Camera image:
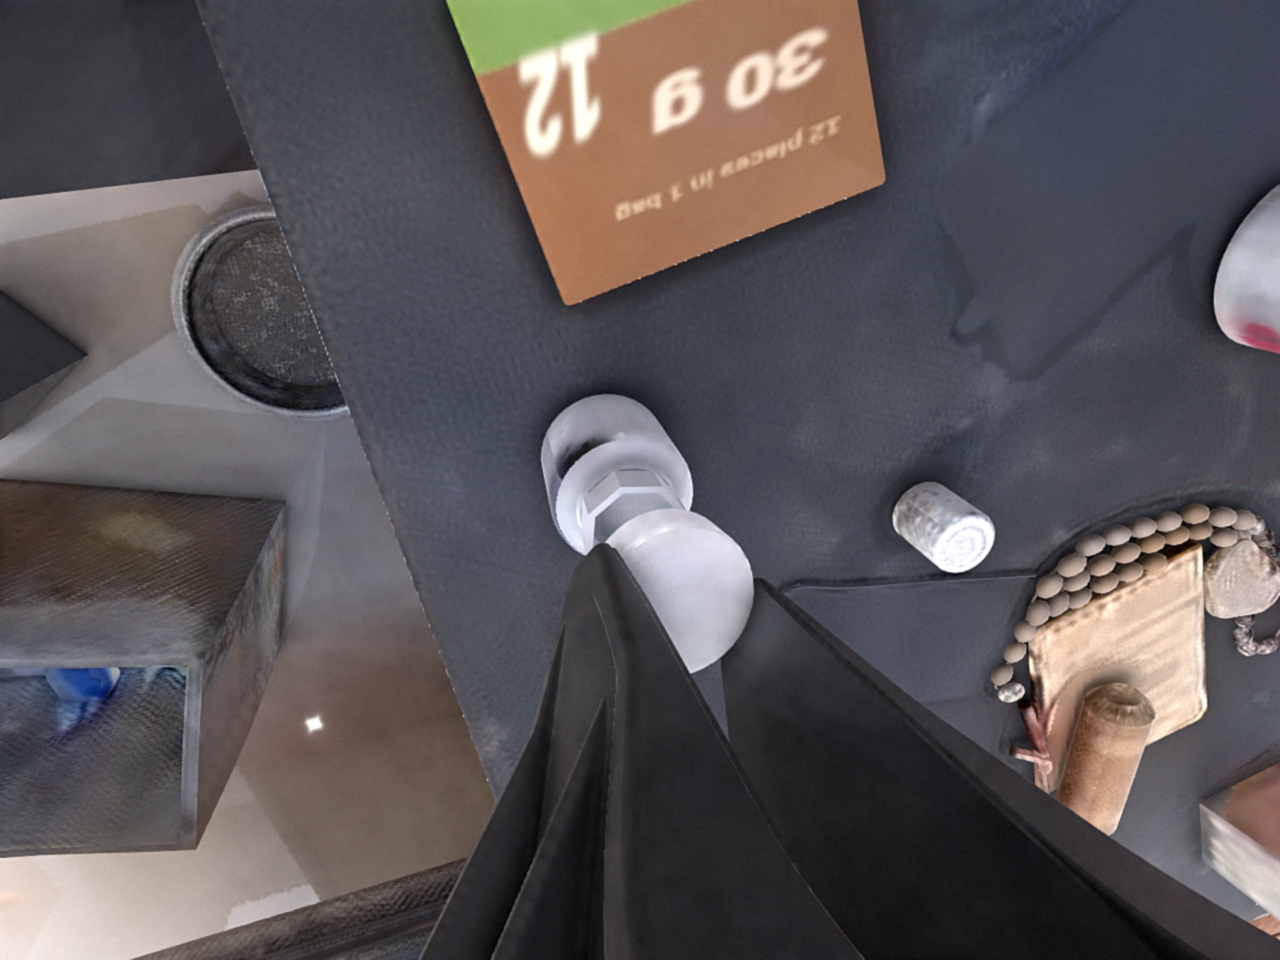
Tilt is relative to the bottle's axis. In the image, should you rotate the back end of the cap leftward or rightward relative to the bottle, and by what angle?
Leftward, 7°

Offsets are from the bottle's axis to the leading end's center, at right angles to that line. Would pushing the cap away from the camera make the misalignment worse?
No

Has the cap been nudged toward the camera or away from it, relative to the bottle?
Toward it

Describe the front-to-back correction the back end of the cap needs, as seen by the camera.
Leaning away from the camera
